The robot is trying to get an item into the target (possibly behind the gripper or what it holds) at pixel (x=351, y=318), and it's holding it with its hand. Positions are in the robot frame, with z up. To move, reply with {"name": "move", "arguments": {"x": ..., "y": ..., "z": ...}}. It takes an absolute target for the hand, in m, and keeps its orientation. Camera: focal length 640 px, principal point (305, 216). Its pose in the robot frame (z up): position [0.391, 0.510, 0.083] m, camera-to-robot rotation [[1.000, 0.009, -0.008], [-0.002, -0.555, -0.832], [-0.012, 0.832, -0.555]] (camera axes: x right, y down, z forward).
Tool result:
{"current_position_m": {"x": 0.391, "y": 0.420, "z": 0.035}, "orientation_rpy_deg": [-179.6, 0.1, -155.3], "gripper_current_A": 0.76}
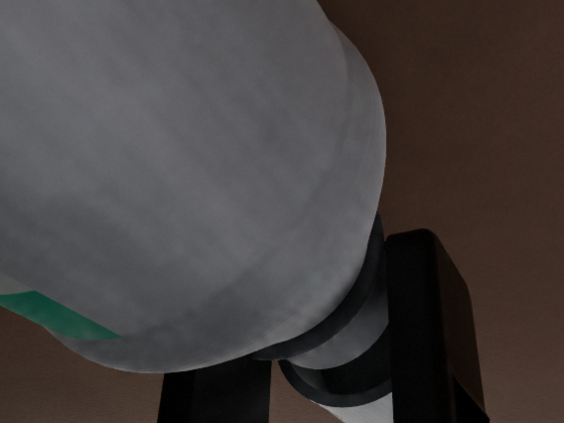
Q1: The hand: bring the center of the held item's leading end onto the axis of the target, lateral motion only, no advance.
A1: {"name": "move", "arguments": {"x": 0.392, "y": 0.421, "z": 0.036}}
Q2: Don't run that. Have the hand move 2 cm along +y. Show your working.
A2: Now at {"x": 0.391, "y": 0.420, "z": 0.035}
Move by {"x": 0.000, "y": 0.020, "z": 0.000}
x: 0.391 + 0.000 = 0.391
y: 0.420 + 0.020 = 0.440
z: 0.035 + 0.000 = 0.035
So: {"name": "move", "arguments": {"x": 0.391, "y": 0.440, "z": 0.035}}
